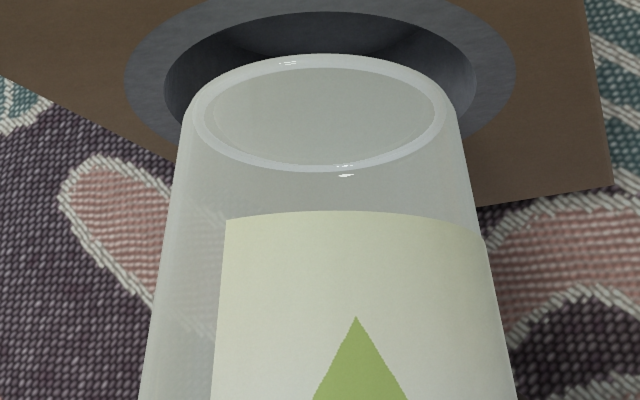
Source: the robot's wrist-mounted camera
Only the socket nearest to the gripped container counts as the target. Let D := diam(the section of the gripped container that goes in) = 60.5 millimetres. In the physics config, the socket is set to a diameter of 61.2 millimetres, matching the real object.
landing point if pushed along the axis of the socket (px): (314, 119)
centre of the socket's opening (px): (320, 104)
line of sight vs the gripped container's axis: 63°
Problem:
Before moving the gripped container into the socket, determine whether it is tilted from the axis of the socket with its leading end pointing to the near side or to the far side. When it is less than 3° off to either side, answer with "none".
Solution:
none
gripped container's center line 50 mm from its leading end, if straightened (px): (320, 361)
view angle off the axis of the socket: 62°
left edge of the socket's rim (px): (167, 108)
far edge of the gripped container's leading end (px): (316, 165)
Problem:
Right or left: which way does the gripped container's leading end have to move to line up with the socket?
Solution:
right
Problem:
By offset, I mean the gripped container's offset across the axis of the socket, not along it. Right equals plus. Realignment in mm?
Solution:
1 mm
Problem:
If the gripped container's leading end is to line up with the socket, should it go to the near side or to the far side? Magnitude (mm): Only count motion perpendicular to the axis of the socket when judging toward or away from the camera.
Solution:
near side, 7 mm
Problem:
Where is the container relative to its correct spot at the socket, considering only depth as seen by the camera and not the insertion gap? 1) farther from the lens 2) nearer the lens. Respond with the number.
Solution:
1
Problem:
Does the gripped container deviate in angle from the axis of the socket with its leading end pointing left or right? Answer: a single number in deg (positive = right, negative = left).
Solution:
-1
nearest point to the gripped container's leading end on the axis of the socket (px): (320, 102)
